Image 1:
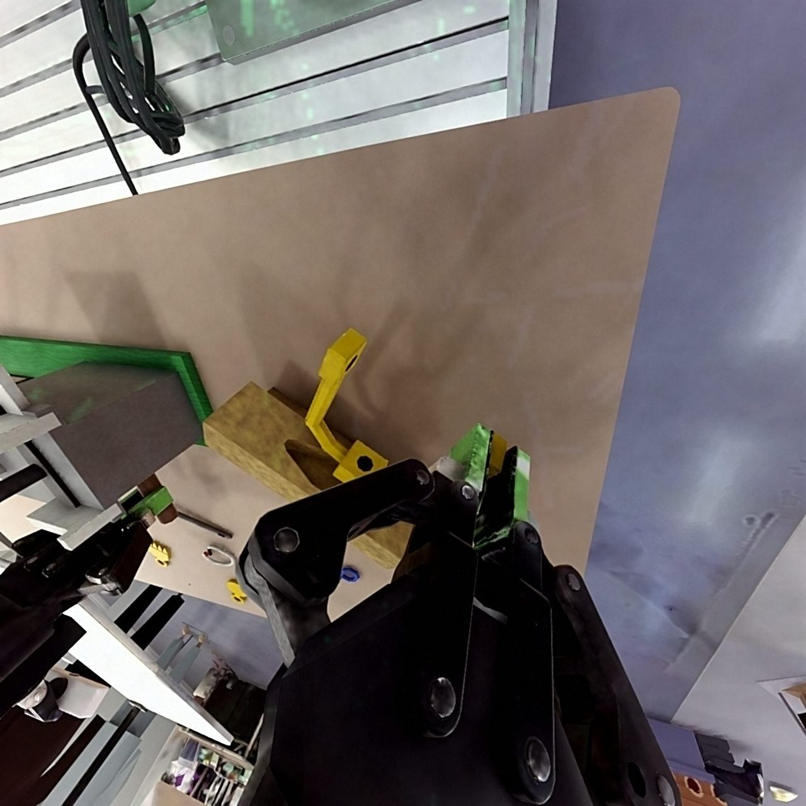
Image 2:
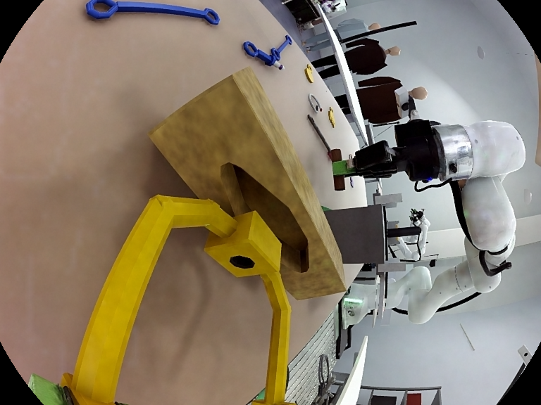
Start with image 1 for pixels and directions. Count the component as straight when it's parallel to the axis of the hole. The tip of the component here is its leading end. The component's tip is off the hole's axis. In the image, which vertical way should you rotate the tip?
Up
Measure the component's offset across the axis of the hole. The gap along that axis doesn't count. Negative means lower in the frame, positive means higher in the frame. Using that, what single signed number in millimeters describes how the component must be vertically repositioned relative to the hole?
-5 mm
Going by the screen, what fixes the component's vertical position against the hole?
Bring it lower
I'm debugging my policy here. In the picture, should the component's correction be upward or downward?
Downward
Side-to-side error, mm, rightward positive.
11 mm
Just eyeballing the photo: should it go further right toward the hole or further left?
It should go further left.
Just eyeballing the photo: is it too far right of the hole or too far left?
It's too far right.
